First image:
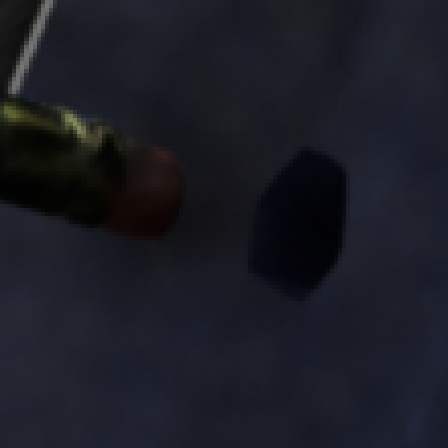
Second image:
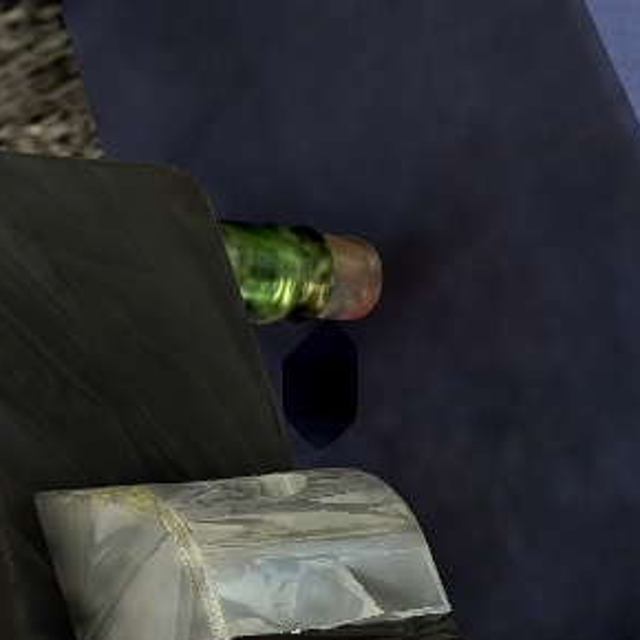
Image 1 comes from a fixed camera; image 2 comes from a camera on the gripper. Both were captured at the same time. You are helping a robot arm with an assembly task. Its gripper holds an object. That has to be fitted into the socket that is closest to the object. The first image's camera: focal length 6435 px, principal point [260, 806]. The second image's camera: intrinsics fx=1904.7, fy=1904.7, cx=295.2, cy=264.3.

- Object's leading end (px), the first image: [162, 199]
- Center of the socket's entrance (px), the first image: [297, 230]
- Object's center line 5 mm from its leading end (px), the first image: [100, 180]
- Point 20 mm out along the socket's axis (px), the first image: [42, 151]
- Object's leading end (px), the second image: [360, 279]
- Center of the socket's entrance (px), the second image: [319, 381]
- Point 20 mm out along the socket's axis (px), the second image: [103, 374]
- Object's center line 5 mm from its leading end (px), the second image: [308, 275]
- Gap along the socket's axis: 2.9 mm
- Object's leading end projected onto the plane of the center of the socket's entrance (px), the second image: [390, 281]
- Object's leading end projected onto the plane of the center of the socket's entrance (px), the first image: [197, 210]
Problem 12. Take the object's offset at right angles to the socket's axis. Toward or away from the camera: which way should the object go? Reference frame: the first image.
Toward the camera
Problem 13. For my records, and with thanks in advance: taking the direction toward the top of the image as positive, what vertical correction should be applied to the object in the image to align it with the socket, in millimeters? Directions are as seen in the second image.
-8.0 mm
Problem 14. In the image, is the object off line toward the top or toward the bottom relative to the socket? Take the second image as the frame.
Toward the top
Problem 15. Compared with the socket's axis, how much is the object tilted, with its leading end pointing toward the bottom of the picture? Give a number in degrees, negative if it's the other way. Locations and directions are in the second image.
0
